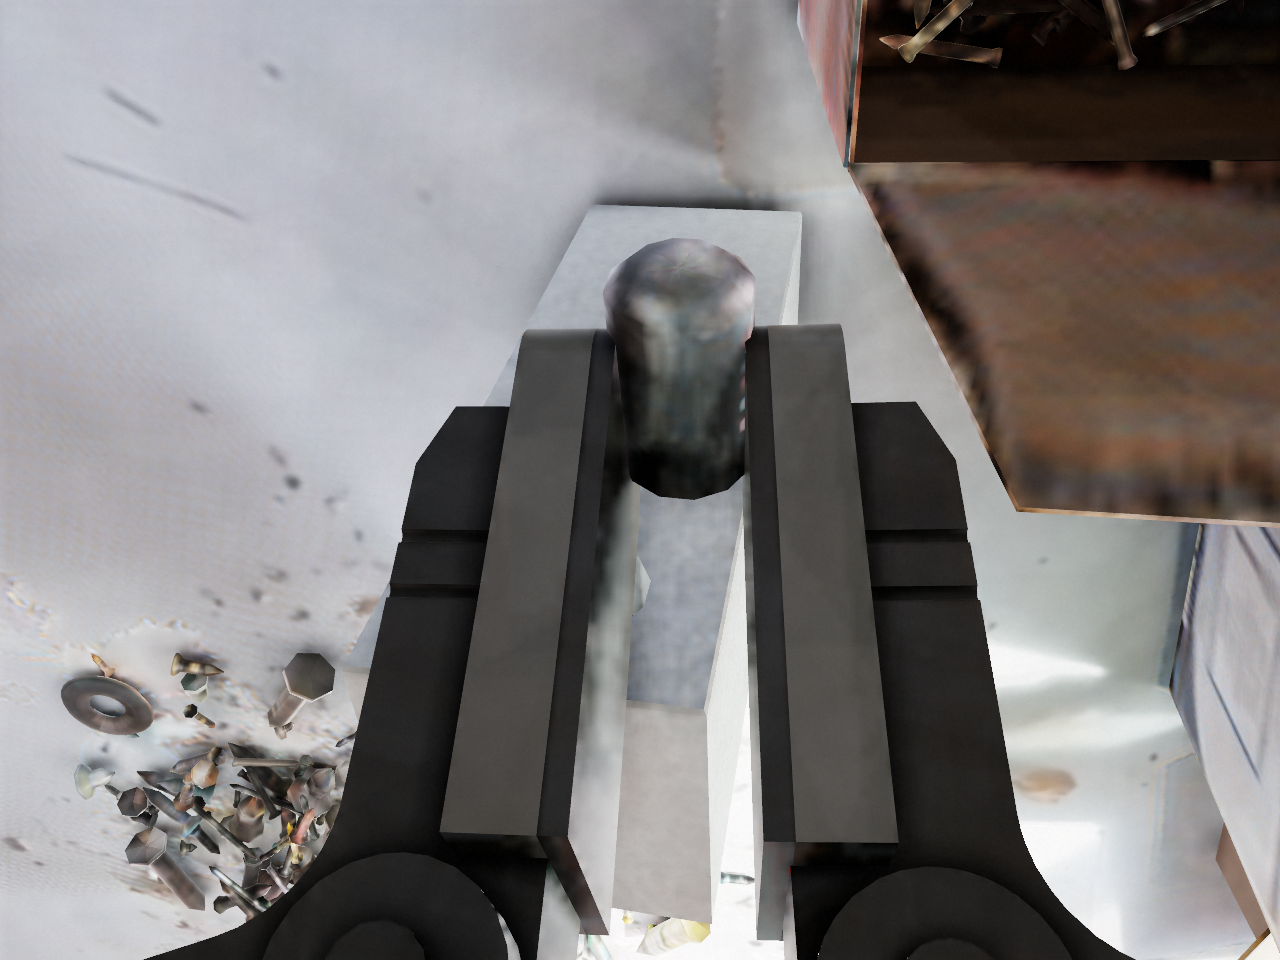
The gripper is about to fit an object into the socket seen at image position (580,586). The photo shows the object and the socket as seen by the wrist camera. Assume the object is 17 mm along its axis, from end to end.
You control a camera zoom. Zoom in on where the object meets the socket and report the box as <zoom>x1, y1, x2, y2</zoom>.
<zoom>270, 100, 910, 740</zoom>
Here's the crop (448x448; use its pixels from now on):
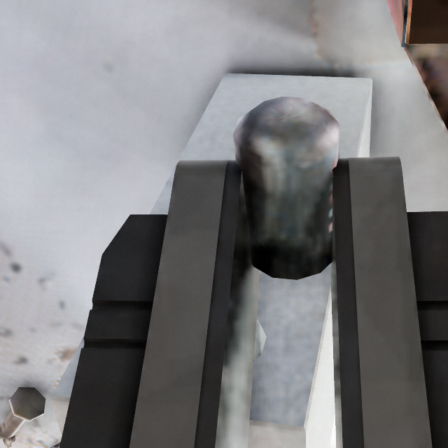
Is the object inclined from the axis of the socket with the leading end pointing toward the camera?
No
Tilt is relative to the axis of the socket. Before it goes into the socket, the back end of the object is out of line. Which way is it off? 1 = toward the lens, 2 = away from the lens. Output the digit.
1
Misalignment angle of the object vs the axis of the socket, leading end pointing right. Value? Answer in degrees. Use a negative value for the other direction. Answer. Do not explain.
1.1
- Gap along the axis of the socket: 17.1 mm
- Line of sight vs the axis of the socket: 45.8°
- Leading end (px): (292,246)
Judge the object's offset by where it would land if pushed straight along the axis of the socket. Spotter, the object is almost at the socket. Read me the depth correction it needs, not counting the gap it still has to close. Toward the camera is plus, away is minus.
-3.5 mm
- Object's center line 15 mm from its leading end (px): (286,136)
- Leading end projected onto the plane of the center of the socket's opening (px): (295,353)
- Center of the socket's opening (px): (217,340)
